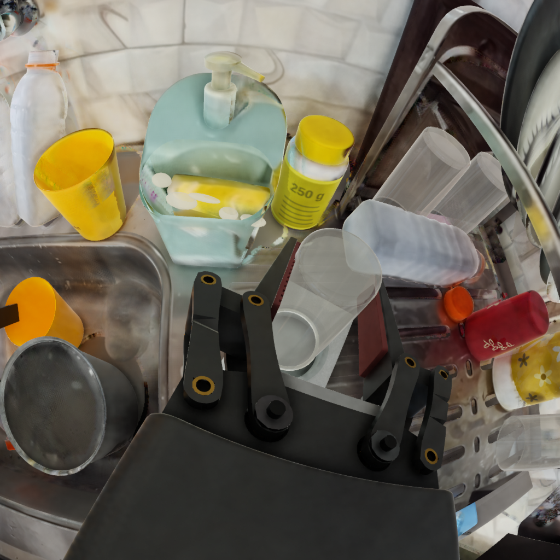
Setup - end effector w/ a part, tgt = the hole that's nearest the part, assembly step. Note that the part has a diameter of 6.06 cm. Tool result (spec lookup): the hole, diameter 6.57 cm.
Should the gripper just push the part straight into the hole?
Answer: Not yet. Swing the part's rear end 6° toward the bottom of the picture, pivoting on its leading end. Move the part 3.5 mm right and 3.0 mm toward the bottom of the picture. Then guide it straight in.
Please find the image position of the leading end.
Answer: (287, 339)
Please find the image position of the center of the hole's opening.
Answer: (290, 343)
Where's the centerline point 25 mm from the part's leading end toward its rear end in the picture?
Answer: (294, 329)
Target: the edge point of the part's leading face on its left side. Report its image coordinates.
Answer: (254, 337)
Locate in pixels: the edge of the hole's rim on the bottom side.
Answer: (290, 378)
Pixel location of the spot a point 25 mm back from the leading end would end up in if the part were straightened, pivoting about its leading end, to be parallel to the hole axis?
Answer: (294, 332)
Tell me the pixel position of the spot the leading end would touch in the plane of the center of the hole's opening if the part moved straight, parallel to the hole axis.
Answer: (286, 340)
